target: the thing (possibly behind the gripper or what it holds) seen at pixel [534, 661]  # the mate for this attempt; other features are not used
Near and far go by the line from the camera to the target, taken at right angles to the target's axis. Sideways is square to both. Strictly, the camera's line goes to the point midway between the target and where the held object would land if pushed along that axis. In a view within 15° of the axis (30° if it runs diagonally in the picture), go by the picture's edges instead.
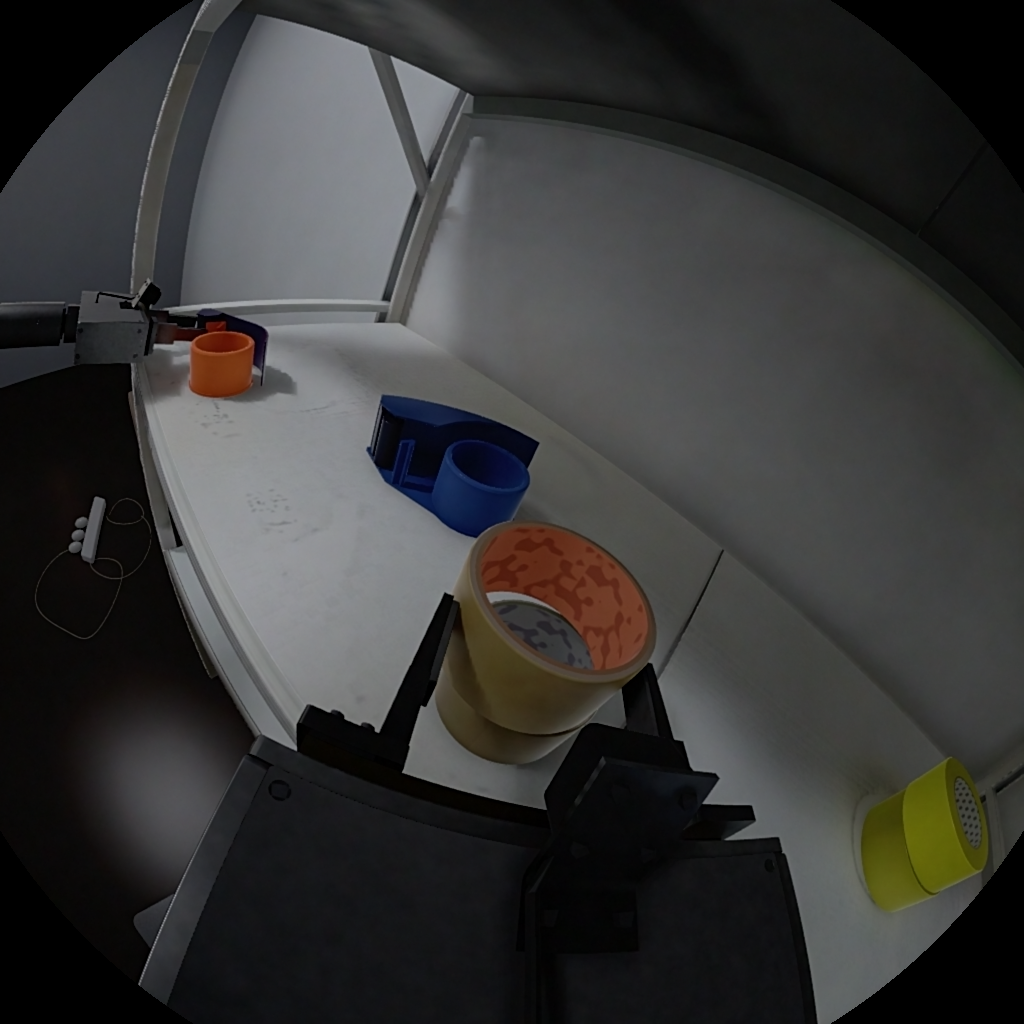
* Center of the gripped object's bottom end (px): (524, 652)
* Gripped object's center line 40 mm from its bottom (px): (562, 600)
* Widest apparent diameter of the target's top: 160 px
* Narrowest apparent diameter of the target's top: 125 px
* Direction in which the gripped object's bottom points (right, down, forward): [-0.37, 0.75, 0.54]
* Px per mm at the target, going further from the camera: 1.5
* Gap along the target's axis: 14 mm
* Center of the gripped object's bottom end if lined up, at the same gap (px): (545, 647)
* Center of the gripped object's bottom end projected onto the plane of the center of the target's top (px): (513, 666)
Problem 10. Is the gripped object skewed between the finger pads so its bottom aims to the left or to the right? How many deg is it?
Left, 1 deg
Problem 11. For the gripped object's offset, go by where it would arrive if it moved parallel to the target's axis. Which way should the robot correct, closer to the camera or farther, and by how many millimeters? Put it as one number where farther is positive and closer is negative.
+11 mm
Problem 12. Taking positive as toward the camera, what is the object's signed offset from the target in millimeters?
+11 mm
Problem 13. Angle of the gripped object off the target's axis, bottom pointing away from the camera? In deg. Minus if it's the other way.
-2
